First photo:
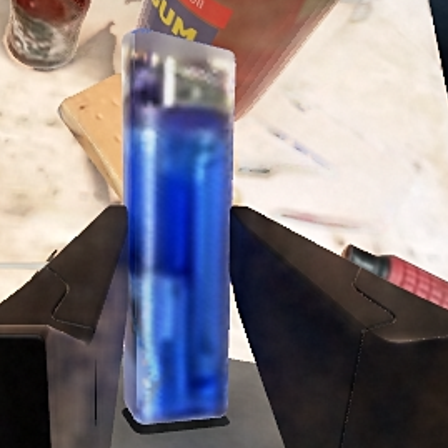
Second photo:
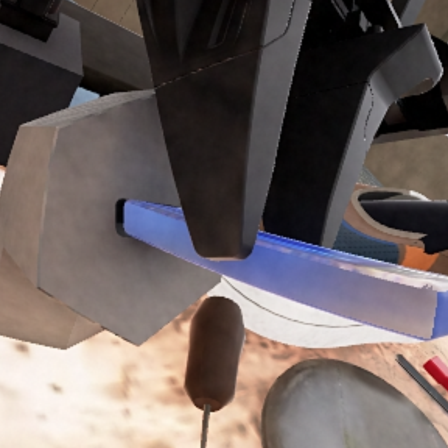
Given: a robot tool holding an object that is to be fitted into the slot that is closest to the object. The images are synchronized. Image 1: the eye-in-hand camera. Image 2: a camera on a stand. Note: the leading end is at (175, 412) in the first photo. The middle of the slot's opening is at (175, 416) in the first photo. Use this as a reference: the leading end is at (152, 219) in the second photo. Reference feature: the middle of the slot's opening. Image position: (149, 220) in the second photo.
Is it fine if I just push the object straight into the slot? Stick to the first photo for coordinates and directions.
Not yet. Twist the object 2.5° counterclockwise, as seen from its rear end. Then push it straight in.
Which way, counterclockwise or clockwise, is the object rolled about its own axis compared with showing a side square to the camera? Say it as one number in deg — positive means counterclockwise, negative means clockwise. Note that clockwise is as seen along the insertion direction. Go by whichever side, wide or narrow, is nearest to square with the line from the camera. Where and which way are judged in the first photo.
16.1
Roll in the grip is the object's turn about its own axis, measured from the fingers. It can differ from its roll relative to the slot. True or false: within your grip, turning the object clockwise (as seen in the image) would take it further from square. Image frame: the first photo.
False
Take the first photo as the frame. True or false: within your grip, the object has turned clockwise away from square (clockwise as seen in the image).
False
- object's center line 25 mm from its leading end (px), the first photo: (176, 300)
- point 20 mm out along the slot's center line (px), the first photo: (178, 328)
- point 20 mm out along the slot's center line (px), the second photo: (194, 236)
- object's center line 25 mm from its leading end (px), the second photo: (214, 241)
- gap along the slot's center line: 1.2 mm
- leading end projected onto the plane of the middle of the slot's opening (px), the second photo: (150, 219)
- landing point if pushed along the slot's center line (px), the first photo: (175, 417)
